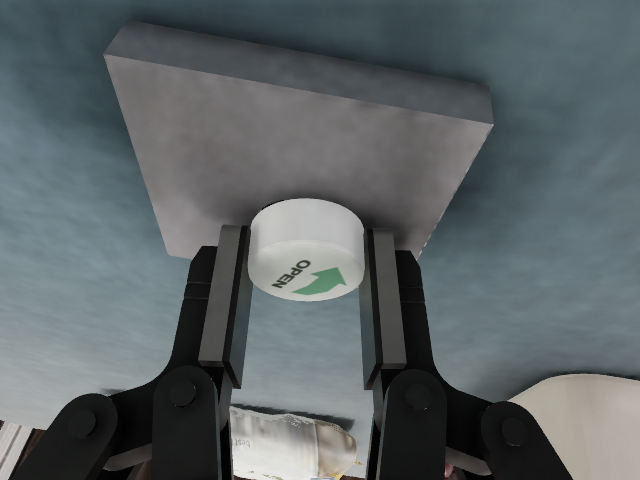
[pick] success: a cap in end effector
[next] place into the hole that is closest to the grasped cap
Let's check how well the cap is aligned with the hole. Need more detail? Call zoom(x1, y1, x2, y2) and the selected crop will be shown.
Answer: zoom(260, 160, 480, 380)
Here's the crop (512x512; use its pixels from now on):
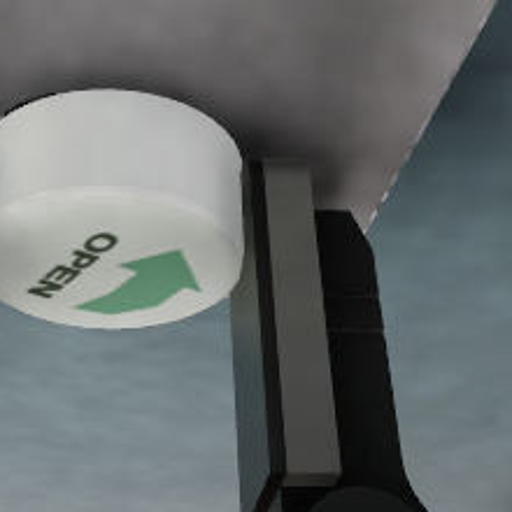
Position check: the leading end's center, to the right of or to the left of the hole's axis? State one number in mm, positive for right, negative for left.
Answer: -0.4
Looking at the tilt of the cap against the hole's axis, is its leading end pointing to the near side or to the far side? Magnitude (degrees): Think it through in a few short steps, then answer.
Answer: Leading end at (110, 171)
10 mm back along its center line: (108, 242)
If it were straight, that would be at (97, 240)
The difference has a component of 0.0 px to the near side
At about 4.4 px/mm, that's 0.0 / 4.4 = 0.0 mm
Its tail end leans asin(0.0 / 10) = 0° that way
=> 0 degrees
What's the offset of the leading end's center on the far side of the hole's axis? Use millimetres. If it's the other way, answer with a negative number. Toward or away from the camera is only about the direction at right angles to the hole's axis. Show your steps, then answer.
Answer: Leading end at (110, 171), hole at (112, 175)
Gap along the axis ≈ 2.1 mm
Pushed straight in, it lands at (112, 157)
Its miss has a component of 17.1 px to the near side
Scale that way ≈ 4.6 px/mm
Offset = 17.1 / 4.6 = 3.7 mm
=> -3.7
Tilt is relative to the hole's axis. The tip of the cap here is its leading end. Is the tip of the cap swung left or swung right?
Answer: It's swung left.
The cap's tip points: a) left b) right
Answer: a
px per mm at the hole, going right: 7.9
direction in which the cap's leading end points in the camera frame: [0.01, -0.83, 0.55]
